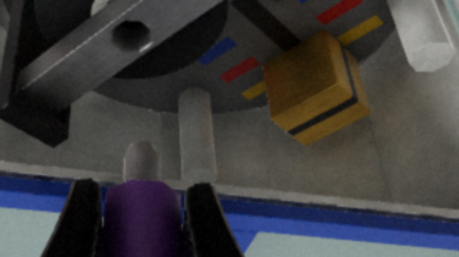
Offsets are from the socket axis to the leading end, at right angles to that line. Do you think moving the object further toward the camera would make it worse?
No
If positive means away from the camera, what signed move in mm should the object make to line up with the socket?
-2.3 mm
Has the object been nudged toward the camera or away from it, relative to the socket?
Away from it
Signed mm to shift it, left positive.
2.6 mm
